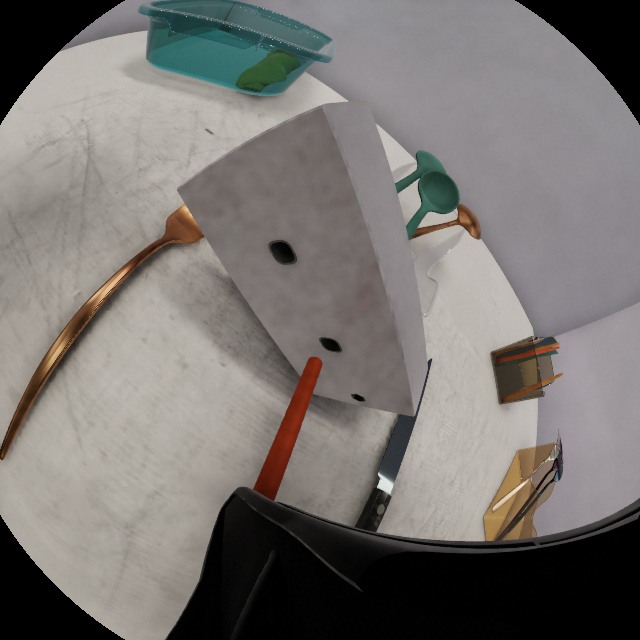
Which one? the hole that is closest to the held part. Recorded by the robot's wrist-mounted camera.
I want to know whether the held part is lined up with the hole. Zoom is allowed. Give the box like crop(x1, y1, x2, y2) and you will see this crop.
crop(240, 280, 410, 450)
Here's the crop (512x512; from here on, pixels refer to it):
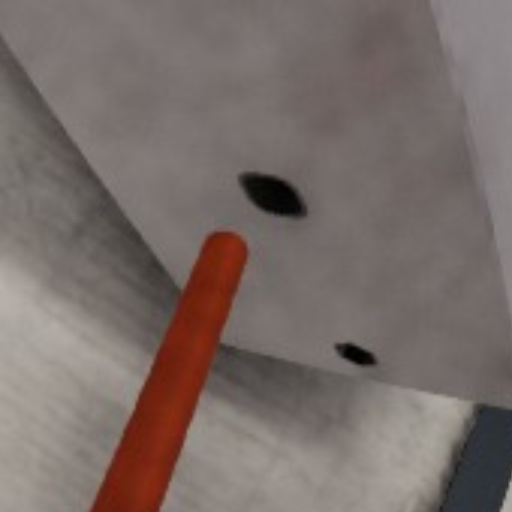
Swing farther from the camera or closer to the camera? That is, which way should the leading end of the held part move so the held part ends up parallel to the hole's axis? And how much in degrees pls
Closer, 4°
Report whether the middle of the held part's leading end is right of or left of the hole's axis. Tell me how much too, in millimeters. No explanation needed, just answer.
Left, 2.0 mm
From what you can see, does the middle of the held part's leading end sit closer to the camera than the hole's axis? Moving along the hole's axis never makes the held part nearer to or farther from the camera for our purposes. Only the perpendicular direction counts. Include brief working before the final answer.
Leading end at (230, 239), hole at (272, 195)
Gap along the axis ≈ 9.7 mm
Pushed straight in, it lands at (264, 177)
Its miss has a component of 12.2 px closer to the camera
Scale that way ≈ 4.13 px/mm
Offset = 12.2 / 4.13 = 3.0 mm
Final answer: Yes
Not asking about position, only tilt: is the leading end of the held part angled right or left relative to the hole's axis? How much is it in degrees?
Left, 7°
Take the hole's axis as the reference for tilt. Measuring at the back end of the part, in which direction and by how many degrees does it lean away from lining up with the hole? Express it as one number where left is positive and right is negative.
-7°
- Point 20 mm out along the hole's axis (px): (200, 328)
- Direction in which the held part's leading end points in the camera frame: [0.30, -0.73, 0.62]
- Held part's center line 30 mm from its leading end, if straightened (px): (101, 465)
